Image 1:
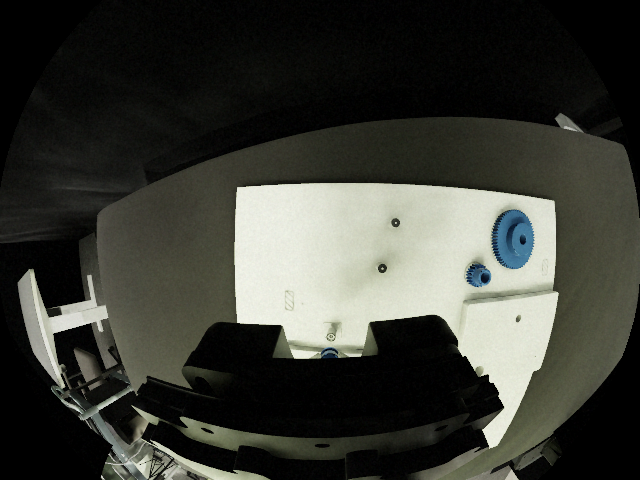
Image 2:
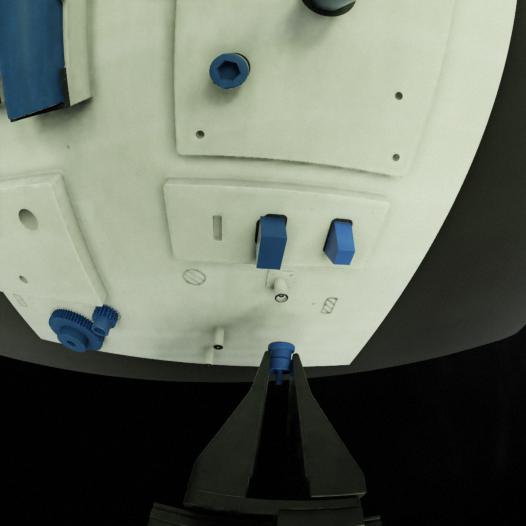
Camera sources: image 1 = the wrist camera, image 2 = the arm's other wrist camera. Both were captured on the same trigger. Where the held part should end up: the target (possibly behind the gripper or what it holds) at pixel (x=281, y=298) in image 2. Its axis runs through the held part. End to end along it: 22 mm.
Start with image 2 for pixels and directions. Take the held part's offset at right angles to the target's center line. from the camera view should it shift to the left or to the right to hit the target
to the right

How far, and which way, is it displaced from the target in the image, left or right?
2 mm left

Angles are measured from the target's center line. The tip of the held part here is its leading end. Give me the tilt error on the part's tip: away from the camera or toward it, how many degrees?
Toward the camera, 10°

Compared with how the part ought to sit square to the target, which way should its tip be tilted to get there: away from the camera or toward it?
Away from the camera

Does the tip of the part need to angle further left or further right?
Further left

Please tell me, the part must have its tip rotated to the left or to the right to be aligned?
To the left.
